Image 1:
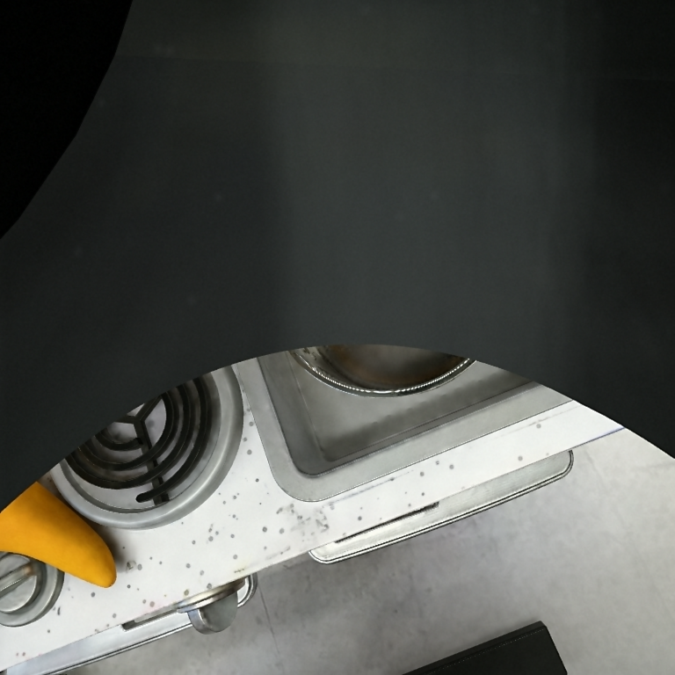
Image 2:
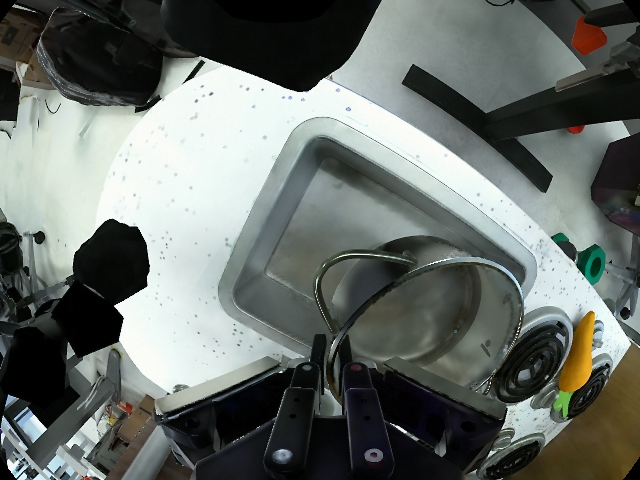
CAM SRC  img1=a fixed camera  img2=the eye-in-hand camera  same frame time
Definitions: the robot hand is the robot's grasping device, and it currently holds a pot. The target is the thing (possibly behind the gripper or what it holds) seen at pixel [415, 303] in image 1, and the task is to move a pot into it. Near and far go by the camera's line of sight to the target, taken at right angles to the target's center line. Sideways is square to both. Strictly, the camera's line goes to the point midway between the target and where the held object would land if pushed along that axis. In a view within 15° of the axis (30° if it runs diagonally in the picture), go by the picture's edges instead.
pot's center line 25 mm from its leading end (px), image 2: [417, 324]
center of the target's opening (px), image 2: [389, 292]

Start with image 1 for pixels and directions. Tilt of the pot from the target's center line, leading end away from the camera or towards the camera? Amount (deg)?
3° away

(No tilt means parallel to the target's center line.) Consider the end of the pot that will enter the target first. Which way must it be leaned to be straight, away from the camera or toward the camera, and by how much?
Toward the camera, 3°

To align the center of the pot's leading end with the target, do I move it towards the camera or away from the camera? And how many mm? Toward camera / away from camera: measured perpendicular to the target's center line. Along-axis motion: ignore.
7 mm away

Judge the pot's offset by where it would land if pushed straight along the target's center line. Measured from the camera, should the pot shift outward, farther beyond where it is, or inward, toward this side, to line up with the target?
Outward
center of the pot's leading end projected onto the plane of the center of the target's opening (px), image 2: [402, 297]
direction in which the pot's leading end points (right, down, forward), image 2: [-0.04, -0.32, 0.95]
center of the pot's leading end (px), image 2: [405, 305]
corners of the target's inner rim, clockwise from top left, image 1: [224, 267], [518, 146], [638, 346], [299, 483]

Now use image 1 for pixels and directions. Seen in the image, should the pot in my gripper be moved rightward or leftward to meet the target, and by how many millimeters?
Rightward, 10 mm

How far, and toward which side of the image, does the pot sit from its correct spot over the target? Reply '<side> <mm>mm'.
left 10mm
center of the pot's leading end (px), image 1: [400, 305]
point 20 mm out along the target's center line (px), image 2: [394, 304]
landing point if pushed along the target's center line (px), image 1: [400, 312]
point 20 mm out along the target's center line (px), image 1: [417, 293]

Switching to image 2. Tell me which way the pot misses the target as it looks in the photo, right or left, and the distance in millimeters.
Right, 8 millimeters
